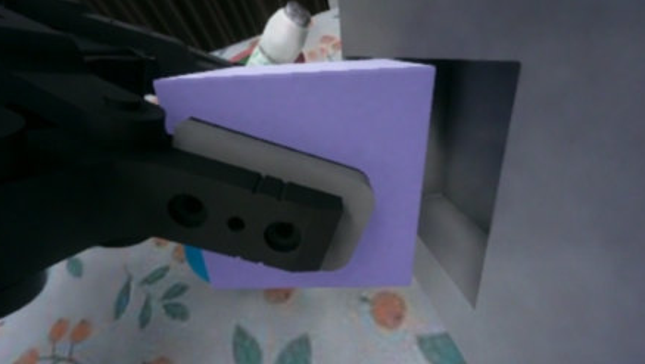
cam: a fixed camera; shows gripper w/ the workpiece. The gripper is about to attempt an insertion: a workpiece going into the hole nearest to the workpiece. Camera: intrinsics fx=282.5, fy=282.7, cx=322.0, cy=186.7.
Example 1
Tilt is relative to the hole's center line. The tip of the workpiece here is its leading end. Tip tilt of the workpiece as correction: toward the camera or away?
As correction, the tip should be tilted 7° away from the camera.
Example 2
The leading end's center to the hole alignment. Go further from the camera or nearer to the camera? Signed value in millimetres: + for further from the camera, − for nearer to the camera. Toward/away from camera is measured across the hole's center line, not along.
-8
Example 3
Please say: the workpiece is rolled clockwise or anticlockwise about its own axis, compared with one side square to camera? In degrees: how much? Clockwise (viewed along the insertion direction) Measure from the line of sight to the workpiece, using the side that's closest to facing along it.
clockwise, 20 degrees
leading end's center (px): (396, 156)
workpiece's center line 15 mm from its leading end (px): (344, 158)
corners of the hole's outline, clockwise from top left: (394, 57), (521, 61), (475, 310), (393, 202)
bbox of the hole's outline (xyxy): [393, 57, 521, 310]
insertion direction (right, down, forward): [0.99, -0.15, 0.07]
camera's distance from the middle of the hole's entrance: 8.0 cm
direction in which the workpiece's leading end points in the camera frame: [1.00, -0.03, -0.05]
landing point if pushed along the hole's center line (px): (414, 153)
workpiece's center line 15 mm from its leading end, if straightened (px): (345, 163)
